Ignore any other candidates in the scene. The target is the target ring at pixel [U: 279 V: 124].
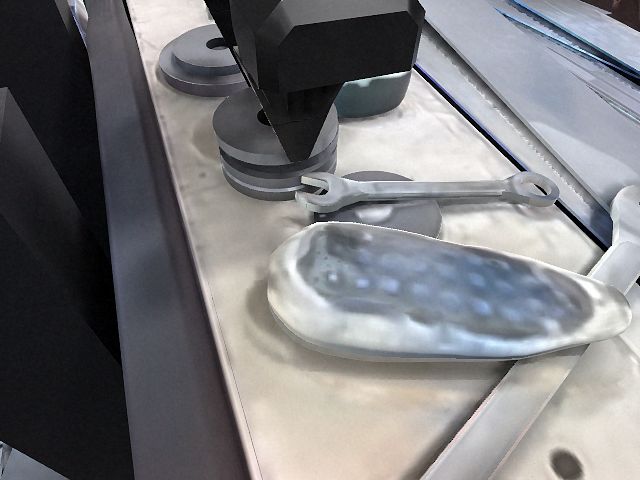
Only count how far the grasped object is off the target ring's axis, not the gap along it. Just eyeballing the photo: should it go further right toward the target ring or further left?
It should go further right.
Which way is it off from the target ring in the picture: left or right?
Left
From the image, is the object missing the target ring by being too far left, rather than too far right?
Yes
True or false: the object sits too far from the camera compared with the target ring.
False
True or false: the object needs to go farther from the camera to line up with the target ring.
True
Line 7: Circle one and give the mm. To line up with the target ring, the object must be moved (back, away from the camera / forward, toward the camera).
Back, away from the camera, 6 mm
